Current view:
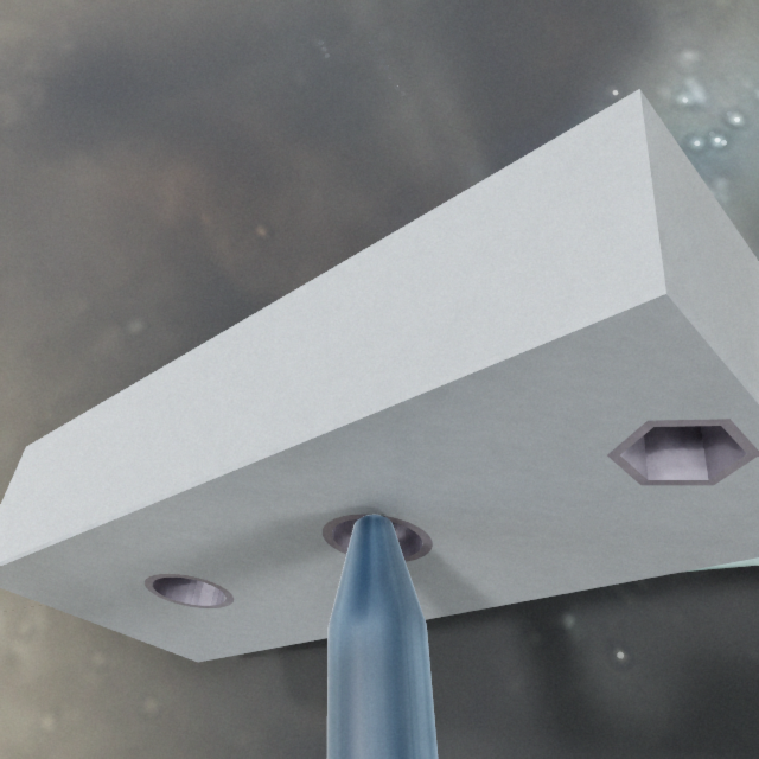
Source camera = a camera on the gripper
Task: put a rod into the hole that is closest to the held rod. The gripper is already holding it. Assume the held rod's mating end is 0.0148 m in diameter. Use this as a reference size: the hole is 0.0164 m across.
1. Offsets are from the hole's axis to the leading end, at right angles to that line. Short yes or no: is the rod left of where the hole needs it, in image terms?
Yes
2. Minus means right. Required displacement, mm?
-1 mm
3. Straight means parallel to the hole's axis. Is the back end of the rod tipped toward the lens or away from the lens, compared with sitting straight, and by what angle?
Toward the lens, 9°
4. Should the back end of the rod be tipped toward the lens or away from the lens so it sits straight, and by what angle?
Away from the lens, 9°
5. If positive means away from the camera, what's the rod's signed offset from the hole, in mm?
-11 mm
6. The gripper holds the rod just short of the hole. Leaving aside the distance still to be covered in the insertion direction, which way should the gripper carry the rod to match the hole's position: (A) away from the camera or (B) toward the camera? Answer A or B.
A
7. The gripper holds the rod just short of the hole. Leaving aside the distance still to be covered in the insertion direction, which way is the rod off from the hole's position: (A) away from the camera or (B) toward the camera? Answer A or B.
B
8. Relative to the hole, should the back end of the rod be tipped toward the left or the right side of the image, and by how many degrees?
Toward the left side, 8 degrees
